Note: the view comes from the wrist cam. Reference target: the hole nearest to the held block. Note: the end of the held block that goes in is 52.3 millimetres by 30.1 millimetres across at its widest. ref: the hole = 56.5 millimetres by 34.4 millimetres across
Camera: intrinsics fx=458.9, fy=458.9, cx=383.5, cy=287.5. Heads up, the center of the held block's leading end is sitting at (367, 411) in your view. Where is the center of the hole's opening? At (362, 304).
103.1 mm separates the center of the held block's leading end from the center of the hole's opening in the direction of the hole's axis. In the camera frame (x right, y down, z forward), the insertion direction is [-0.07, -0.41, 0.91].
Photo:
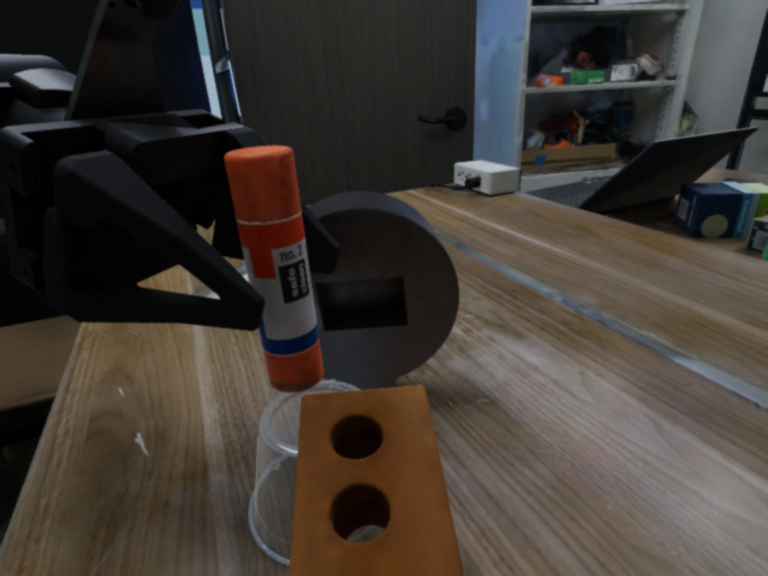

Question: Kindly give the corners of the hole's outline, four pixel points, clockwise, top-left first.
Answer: (315, 282), (406, 276), (407, 325), (320, 331)
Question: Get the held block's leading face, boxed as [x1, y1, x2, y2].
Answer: [301, 383, 429, 437]
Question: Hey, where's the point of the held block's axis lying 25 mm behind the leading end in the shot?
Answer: (371, 465)
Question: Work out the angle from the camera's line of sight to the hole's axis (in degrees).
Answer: 26
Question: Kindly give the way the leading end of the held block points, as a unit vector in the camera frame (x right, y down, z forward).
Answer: [-0.08, -0.61, 0.79]
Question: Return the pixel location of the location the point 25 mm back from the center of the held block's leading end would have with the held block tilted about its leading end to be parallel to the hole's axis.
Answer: (370, 455)
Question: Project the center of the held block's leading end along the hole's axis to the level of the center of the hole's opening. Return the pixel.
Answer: (361, 303)
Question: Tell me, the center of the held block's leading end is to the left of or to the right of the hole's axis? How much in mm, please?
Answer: 0.5 mm left
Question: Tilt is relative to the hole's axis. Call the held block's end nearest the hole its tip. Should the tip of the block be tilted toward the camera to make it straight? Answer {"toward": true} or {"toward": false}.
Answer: {"toward": false}
